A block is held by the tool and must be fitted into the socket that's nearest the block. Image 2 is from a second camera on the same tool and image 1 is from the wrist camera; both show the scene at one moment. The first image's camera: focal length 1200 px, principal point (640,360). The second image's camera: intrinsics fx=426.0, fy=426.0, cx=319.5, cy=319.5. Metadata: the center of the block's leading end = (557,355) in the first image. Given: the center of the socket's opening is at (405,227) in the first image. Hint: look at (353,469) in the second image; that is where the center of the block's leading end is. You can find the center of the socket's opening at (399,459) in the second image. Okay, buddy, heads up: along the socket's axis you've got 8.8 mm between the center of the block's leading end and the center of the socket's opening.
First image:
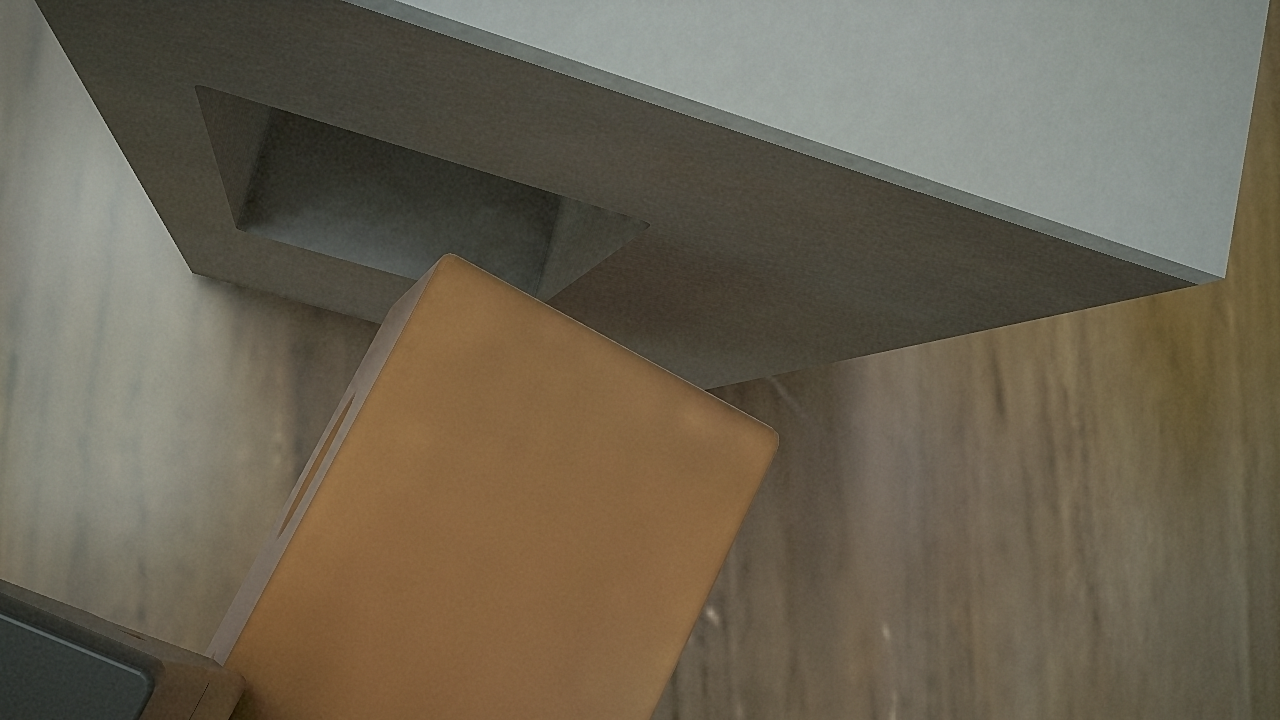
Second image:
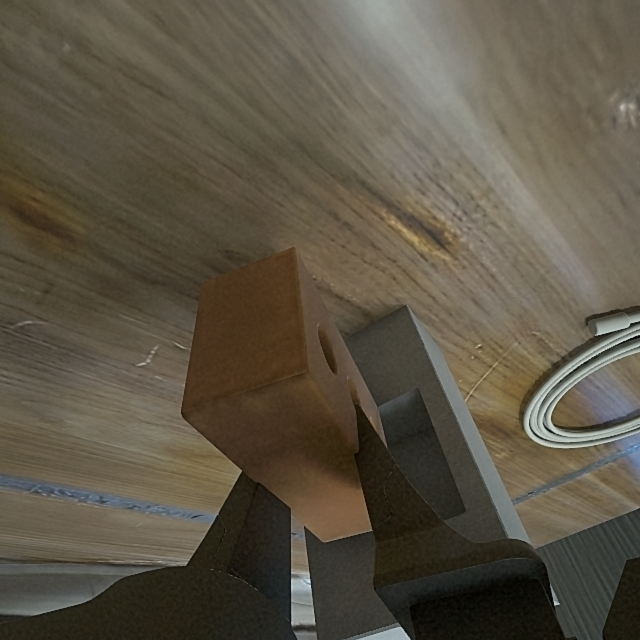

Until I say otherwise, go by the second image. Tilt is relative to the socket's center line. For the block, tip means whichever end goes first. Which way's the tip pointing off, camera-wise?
Away from the camera.
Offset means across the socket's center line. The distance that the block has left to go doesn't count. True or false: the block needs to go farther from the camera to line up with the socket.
False
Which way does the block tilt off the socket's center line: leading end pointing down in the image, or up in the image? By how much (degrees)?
Down, 11°
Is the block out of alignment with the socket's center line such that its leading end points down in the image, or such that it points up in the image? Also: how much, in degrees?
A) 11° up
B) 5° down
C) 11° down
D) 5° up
C
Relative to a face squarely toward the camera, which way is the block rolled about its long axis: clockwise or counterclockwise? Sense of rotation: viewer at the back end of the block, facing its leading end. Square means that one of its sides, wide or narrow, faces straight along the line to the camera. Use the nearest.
Clockwise
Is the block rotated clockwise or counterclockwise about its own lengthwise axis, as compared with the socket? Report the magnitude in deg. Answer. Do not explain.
Clockwise, 2°
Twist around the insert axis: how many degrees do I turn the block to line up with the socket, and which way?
2°, counterclockwise
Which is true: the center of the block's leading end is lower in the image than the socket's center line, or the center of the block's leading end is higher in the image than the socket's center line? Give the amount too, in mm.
Lower, 14.8 mm
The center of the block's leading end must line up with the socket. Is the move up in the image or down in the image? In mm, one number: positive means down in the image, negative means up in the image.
-14.8
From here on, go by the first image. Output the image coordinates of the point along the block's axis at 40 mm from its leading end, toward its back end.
(379,705)
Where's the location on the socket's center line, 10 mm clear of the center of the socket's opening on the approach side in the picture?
(380,319)
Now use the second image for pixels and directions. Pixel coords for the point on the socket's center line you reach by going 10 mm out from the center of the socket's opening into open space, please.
(389,451)
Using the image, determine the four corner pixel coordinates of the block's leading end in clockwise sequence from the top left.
(311,427), (378,407), (405,523), (323,544)
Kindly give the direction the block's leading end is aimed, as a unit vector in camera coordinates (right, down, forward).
[0.36, 0.66, 0.66]
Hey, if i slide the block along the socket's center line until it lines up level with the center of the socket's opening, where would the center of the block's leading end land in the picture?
(362,475)
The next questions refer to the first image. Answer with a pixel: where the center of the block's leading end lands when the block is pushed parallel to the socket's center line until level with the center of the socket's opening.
(577,277)
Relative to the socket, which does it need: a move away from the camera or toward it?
toward
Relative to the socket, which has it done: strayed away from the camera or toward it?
away
